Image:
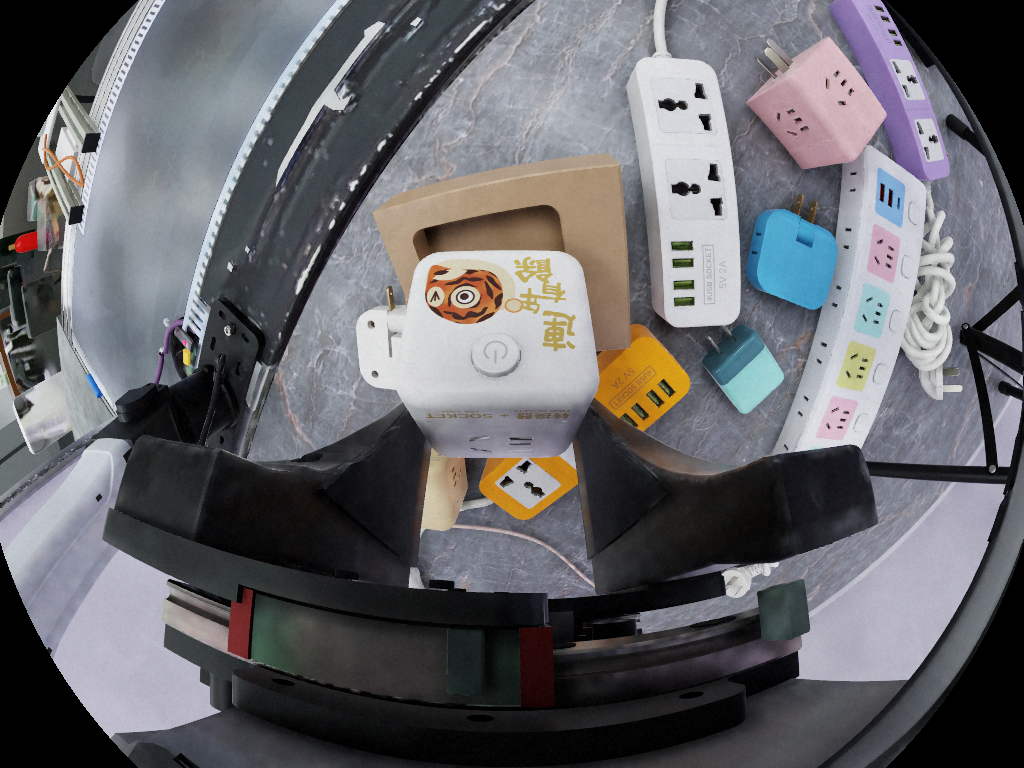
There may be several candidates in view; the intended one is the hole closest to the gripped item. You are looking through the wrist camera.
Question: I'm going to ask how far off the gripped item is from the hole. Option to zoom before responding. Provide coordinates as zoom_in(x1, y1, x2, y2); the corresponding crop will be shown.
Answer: zoom_in(260, 90, 680, 510)
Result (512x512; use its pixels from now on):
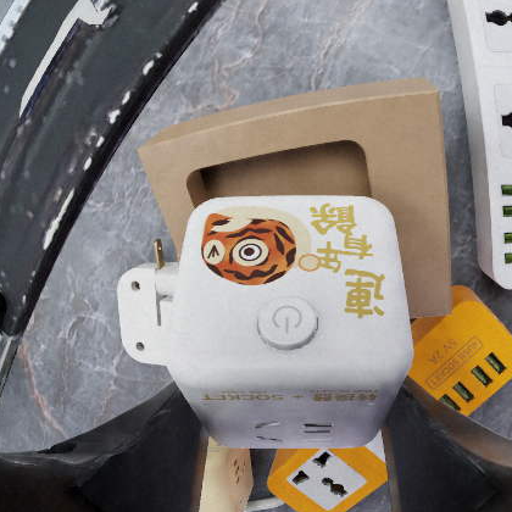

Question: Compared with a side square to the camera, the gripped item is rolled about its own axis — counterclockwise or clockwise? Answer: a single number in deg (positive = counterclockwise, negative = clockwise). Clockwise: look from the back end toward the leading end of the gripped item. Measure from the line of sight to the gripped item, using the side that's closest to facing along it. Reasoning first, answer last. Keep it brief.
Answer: Across its leading end, its midline runs from (219, 255) to (366, 254)
Square to the camera, that would run from (218, 253) to (366, 255)
So it's rolled about 2° counterclockwise
So: 2

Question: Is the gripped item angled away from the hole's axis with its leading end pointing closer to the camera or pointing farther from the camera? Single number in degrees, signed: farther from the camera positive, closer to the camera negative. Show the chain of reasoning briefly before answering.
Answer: If it were straight, the gripped item would be seen about 31° from end-on
It's seen about 50° from end-on
Its back end leans 50 - 31 = 19° farther from the camera, so its leading end points closer to the camera
So: -19

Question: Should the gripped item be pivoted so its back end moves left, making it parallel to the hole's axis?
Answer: yes

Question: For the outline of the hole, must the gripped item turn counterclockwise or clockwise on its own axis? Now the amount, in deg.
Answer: counterclockwise, 13°

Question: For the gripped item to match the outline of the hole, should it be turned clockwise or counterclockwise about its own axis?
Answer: counterclockwise

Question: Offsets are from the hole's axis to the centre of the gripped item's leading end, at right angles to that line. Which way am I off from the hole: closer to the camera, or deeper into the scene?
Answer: Closer to the camera.

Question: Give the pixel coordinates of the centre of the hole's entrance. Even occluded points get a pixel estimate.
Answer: (289, 234)

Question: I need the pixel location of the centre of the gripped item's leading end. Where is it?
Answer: (292, 253)

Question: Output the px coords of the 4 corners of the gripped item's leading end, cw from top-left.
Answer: (205, 194), (376, 193), (358, 300), (230, 300)

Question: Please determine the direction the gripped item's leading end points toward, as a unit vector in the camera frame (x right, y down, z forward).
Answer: [-0.01, -0.89, 0.45]

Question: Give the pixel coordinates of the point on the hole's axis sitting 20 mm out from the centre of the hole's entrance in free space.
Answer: (281, 263)

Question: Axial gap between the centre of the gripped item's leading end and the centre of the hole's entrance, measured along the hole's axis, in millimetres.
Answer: 15.0 mm

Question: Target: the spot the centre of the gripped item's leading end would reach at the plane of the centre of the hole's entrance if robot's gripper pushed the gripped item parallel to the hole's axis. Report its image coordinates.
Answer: (297, 232)

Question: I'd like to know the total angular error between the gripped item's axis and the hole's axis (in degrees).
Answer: 20°
